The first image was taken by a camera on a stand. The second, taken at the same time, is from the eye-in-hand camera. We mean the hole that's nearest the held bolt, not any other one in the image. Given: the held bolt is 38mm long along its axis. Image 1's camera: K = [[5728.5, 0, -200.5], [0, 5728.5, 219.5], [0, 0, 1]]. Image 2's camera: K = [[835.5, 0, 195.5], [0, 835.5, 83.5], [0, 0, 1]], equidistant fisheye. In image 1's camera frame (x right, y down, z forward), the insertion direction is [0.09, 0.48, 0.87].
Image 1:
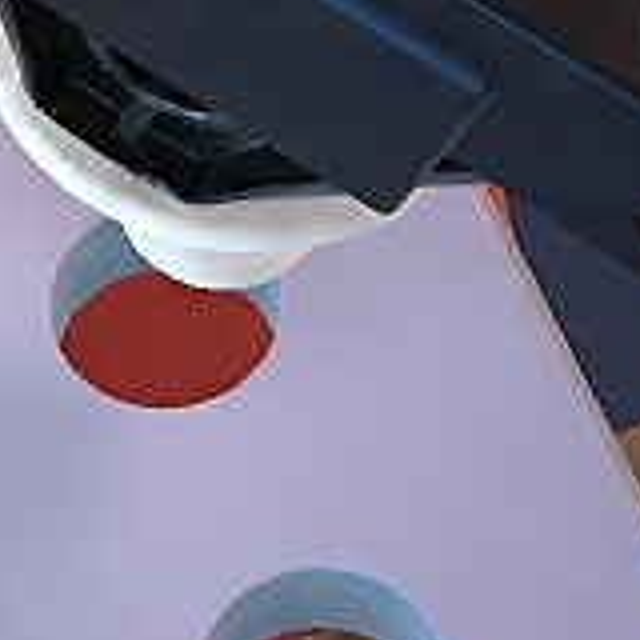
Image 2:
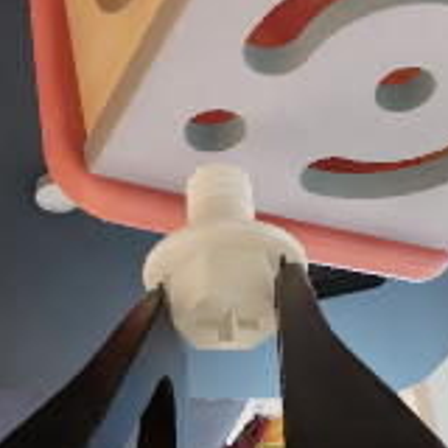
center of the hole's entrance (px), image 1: (164, 304)
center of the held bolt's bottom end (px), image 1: (219, 208)
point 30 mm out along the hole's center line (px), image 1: (149, 79)
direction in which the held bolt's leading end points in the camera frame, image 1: [0.00, 0.46, 0.89]
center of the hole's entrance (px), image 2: (214, 131)
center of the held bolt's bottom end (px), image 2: (219, 178)
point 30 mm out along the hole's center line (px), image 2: (227, 234)
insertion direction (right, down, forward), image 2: [-0.08, -0.71, 0.70]
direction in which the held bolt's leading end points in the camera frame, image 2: [-0.04, -0.65, 0.76]
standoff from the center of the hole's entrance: 18.2 mm
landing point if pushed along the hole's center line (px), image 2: (212, 118)
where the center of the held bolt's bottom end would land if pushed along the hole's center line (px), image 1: (226, 340)

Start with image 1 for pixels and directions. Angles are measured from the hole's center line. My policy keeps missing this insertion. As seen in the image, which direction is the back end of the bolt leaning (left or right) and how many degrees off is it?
Right, 4.7 degrees

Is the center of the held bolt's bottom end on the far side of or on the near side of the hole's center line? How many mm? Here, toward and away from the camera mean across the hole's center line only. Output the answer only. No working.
near side, 2.9 mm
